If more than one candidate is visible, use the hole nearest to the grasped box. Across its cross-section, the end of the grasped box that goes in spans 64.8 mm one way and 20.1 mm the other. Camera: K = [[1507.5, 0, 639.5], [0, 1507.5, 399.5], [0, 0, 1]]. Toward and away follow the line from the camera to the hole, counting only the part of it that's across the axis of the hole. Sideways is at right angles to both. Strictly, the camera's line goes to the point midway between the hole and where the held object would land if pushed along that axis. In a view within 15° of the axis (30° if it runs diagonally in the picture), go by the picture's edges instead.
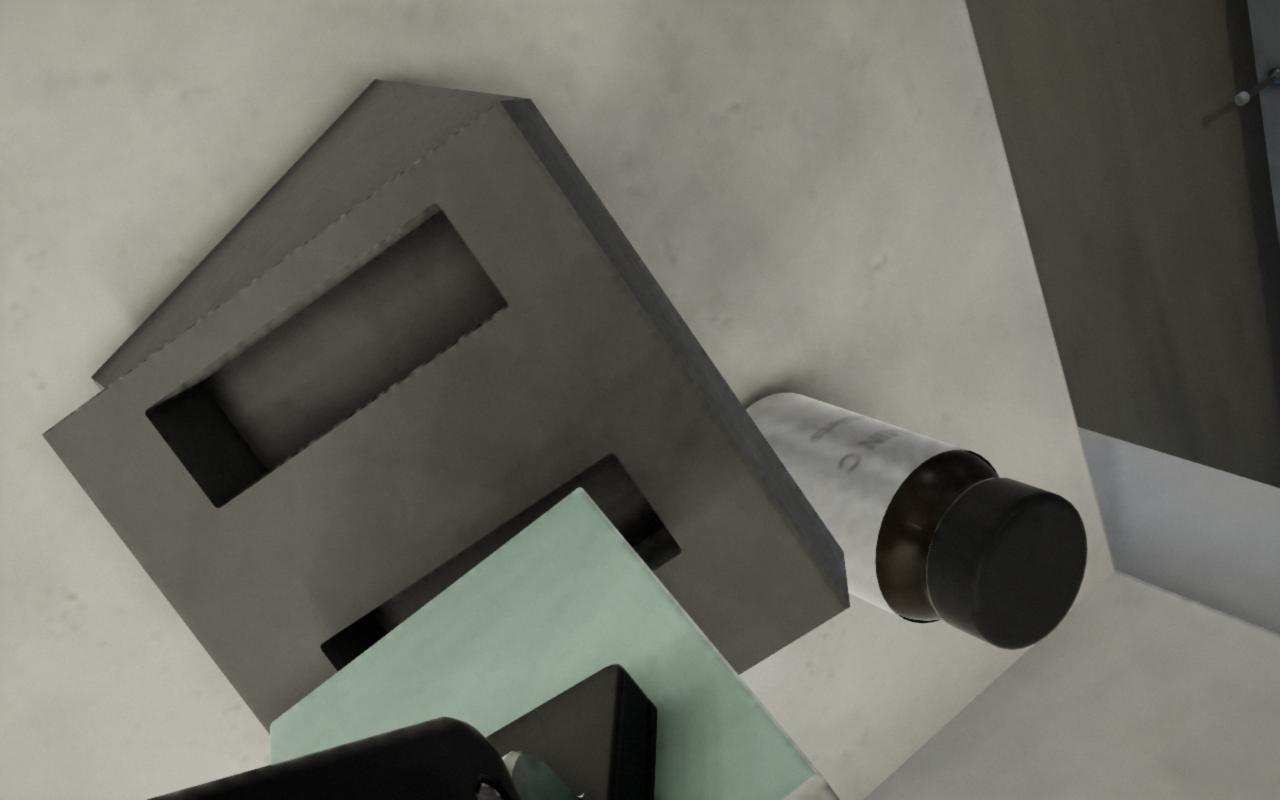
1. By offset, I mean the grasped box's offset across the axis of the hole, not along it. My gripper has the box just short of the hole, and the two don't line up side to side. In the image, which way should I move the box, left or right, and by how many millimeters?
Right, 1.4 mm

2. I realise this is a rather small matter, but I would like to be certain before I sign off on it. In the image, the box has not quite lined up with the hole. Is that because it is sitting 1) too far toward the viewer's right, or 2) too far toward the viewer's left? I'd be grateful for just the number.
2

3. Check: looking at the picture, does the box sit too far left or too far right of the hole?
Too far left

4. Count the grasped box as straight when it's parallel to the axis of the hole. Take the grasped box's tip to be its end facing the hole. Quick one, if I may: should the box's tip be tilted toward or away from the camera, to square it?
Toward

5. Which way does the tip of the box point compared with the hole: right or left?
Left

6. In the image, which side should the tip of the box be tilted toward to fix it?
Right

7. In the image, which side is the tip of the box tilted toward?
Left

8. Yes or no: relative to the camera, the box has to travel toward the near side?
Yes

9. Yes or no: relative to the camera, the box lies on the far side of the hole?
Yes
